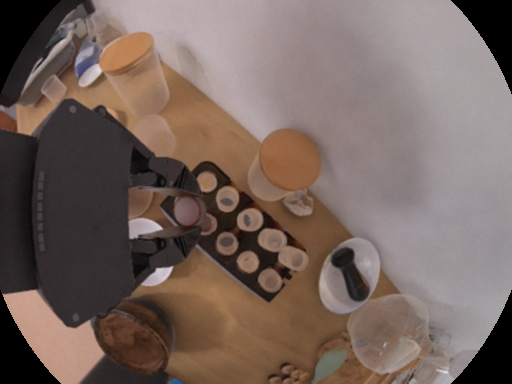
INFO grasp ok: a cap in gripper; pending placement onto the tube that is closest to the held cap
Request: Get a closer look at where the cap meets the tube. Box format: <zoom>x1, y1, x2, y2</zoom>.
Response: <zoom>150, 160, 250, 260</zoom>
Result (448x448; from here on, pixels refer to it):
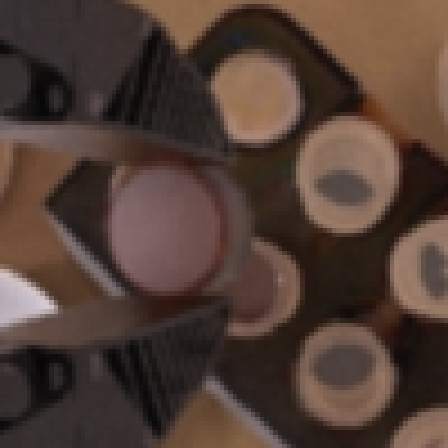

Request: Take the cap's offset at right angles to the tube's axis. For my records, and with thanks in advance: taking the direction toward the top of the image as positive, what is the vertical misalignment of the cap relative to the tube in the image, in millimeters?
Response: +13.1 mm

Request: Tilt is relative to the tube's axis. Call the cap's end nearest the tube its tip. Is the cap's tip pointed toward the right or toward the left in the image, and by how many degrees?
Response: Toward the right, 14.6°

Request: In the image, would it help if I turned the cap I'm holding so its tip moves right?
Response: No
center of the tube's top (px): [240, 286]
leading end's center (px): [192, 227]
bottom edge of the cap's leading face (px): [193, 294]
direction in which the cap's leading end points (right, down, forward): [0.08, 0.06, 0.99]
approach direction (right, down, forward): [-0.17, 0.17, 0.97]
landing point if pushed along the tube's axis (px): [214, 237]
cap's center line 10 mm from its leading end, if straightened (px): [185, 224]
